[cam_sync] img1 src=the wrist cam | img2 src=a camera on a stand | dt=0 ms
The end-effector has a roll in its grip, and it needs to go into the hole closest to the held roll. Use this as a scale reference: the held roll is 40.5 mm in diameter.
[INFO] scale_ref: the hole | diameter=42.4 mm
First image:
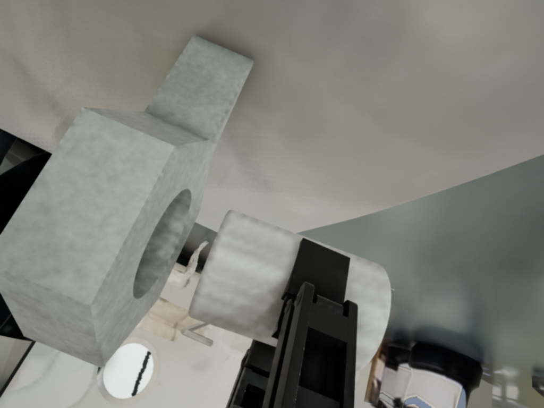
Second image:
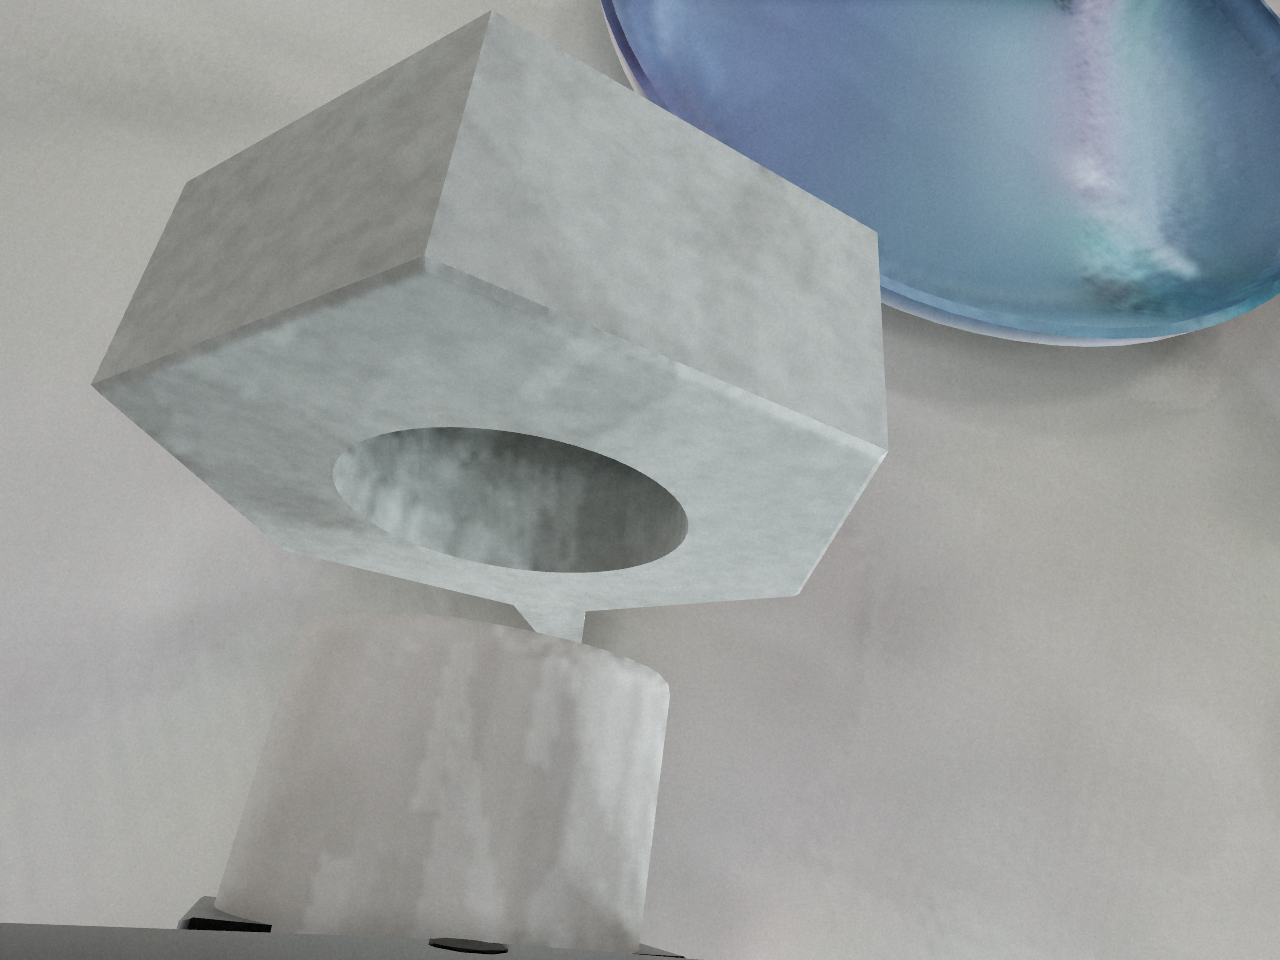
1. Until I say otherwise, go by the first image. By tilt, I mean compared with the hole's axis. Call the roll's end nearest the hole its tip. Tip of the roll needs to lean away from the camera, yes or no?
Yes

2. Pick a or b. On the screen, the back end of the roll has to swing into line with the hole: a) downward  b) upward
a

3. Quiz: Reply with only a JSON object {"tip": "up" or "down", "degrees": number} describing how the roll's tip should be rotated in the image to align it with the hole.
{"tip": "up", "degrees": 3}
